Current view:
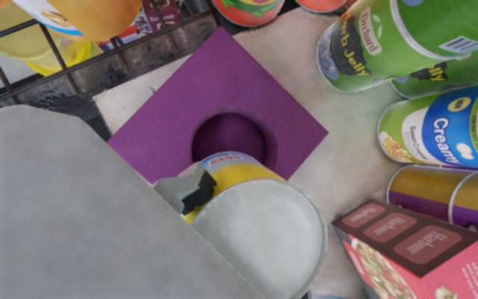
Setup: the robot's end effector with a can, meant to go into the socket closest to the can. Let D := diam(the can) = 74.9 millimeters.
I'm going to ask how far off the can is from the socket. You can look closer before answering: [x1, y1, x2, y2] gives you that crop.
[90, 39, 350, 299]
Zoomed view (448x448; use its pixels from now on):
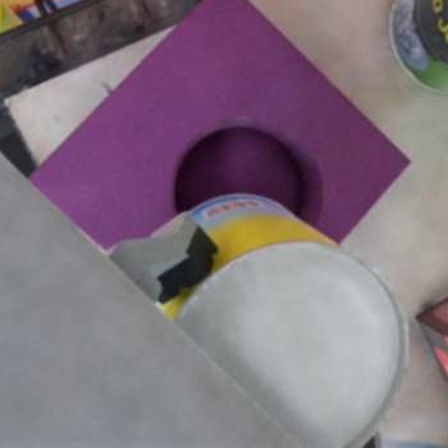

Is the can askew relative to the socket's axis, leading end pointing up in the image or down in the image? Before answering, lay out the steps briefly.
Leading end at [237, 273]
50 mm back along its center line: [266, 323]
If it were straight, that would be at [251, 303]
The difference has a component of 21.5 px down in the image
At about 2.88 px/mm, that's 21.5 / 2.88 = 7.5 mm
Its rear end leans asin(7.5 / 50) = 9° that way, so its leading end points up in the image
So: up

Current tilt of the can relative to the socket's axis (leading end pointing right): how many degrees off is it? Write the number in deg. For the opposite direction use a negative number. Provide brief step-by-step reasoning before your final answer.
Leading end at [237, 273]
50 mm back along its center line: [266, 323]
If it were straight, that would be at [251, 303]
The difference has a component of 14.9 px right
At about 2.86 px/mm, that's 14.9 / 2.86 = 5.2 mm
Its rear end leans asin(5.2 / 50) = 6° that way, so its leading end points left
So: -6

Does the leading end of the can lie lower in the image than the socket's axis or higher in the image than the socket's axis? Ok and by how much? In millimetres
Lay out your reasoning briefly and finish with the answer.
Leading end at [237, 273], socket at [248, 193]
Gap along the axis ≈ 13.3 mm
Pushed straight in, it lands at [235, 268]
Its miss has a component of 74.4 px down in the image
Scale that way ≈ 2.02 px/mm
Offset = 74.4 / 2.02 = 36.8 mm
So: lower, 36.8 mm
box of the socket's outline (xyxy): [170, 116, 322, 270]
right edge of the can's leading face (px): [313, 268]
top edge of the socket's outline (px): [248, 116]
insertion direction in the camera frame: [-0.14, -0.01, 0.99]
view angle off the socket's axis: 7°
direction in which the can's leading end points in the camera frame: [-0.24, -0.16, 0.96]
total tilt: 10°
